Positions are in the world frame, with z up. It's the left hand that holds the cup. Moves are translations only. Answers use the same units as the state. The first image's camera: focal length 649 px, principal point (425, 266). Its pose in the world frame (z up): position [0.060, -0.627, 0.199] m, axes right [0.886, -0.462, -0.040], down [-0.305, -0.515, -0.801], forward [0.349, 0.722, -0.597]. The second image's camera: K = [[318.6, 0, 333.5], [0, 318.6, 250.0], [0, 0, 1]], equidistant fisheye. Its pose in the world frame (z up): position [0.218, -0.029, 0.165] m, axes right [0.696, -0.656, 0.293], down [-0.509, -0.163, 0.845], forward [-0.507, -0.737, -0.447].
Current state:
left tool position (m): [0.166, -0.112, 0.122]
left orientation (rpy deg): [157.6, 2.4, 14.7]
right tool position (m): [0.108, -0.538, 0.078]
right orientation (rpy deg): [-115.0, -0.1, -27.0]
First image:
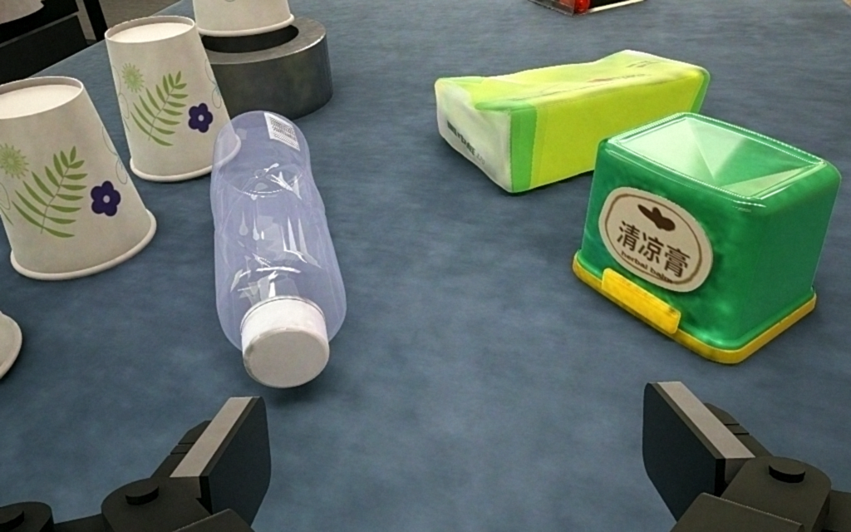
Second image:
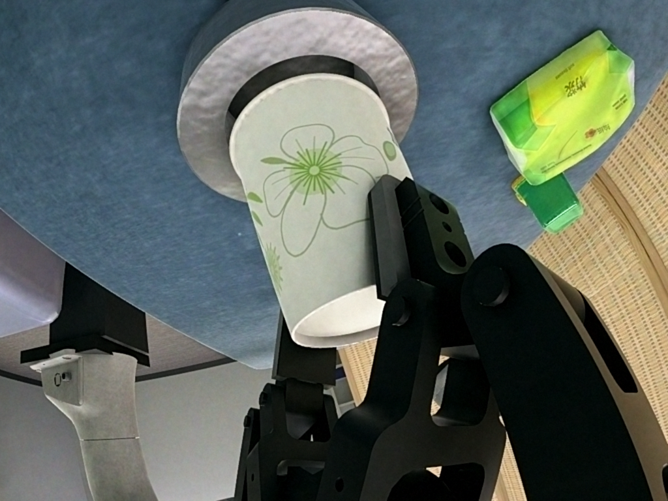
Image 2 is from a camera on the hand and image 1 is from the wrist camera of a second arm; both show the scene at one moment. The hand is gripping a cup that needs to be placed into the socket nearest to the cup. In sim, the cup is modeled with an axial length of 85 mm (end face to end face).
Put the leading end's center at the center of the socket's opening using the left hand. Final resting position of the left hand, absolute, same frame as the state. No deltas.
[0.169, -0.109, 0.113]
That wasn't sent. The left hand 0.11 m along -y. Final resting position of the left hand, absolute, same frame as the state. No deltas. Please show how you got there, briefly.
Now at [0.166, -0.112, 0.122]
Move by [0.000, -0.110, 0.000]
x: 0.166 + 0.000 = 0.166
y: -0.112 - 0.110 = -0.222
z: 0.122 + 0.000 = 0.122
Answer: [0.166, -0.222, 0.122]
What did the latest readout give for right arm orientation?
[-115.0, -0.1, -27.0]
